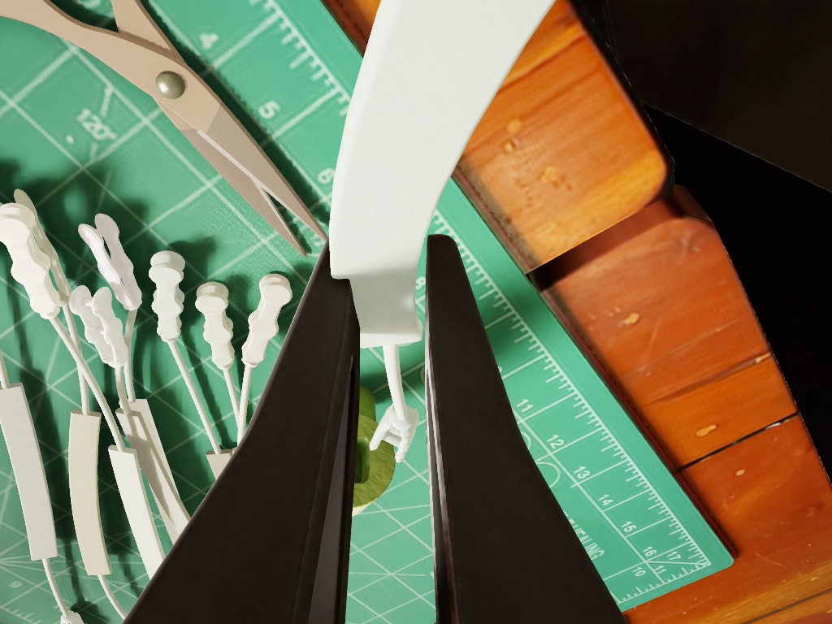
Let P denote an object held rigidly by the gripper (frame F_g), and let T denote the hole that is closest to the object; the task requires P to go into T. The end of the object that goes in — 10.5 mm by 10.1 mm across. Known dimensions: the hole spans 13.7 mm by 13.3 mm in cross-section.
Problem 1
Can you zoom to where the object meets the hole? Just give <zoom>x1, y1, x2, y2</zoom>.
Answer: <zoom>300, 370, 500, 570</zoom>
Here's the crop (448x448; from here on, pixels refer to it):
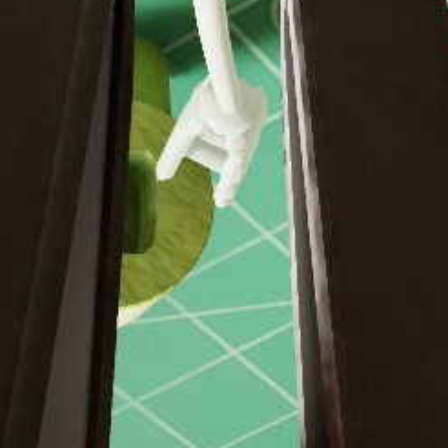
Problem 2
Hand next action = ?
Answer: Twist the object 22.1° counterclockwise, as seen from its back end. Move the object 9.3 mm left and 1.3 mm down in the image. Then guide it straight in.
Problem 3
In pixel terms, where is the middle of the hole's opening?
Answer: (108,200)
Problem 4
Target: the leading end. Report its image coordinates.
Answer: (205,158)
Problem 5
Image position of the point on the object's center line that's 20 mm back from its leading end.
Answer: (227,130)
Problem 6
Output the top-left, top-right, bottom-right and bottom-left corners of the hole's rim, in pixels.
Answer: (62,145), (160,152), (155,255), (54,249)
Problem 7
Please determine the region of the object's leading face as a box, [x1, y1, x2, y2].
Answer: [157, 115, 249, 200]
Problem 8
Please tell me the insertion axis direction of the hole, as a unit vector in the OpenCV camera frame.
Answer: [-0.17, 0.34, 0.92]
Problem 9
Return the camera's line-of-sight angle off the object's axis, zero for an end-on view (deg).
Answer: 11.3°
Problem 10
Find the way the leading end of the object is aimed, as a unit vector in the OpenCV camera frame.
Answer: [-0.15, 0.32, 0.94]
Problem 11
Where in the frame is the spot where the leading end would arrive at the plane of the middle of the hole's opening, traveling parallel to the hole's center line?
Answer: (178,192)
